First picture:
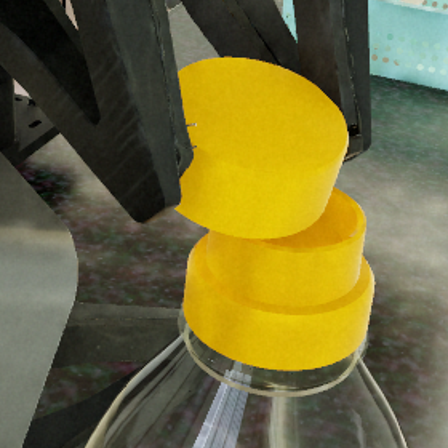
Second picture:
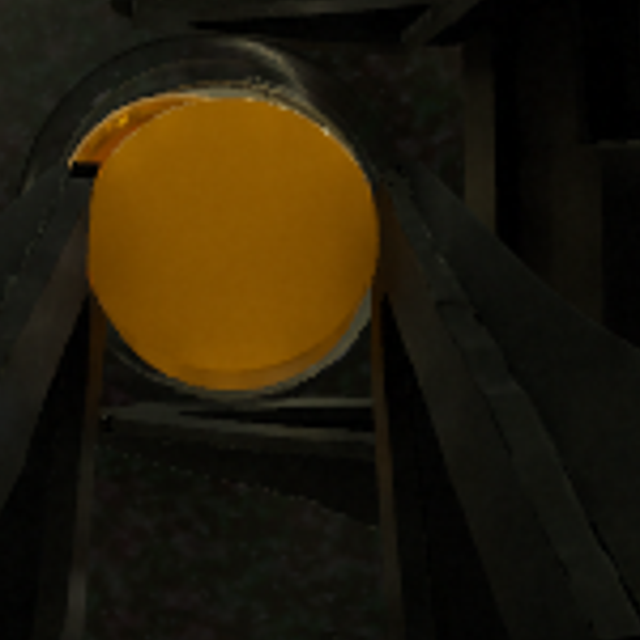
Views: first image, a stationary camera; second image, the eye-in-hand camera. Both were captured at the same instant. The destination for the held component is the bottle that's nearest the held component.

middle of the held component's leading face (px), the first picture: (239, 174)
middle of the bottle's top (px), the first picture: (290, 208)
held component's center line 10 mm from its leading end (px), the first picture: (253, 124)
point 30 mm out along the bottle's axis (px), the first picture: (316, 29)
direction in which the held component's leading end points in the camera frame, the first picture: [-0.24, 0.72, 0.65]
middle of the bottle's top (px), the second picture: (170, 212)
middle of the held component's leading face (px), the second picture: (231, 258)
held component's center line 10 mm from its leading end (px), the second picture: (230, 235)
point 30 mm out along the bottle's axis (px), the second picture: (137, 202)
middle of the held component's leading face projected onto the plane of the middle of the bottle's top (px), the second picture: (233, 257)
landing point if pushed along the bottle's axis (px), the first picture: (235, 203)
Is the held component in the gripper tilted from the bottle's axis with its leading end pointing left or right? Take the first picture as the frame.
left
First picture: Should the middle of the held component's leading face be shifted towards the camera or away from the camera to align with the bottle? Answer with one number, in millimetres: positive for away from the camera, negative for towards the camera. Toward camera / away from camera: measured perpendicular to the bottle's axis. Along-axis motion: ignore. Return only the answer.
0.7
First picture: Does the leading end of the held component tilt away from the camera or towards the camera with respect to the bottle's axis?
away
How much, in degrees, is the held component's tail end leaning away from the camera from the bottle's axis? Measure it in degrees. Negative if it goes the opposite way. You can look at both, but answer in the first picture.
-12
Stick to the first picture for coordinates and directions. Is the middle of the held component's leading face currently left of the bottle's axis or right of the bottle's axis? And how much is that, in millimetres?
8.7 mm left
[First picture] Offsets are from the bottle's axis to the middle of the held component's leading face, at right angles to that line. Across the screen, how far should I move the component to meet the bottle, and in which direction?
8.7 mm to the right
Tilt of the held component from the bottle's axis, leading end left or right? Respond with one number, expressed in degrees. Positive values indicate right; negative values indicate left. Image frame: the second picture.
-1
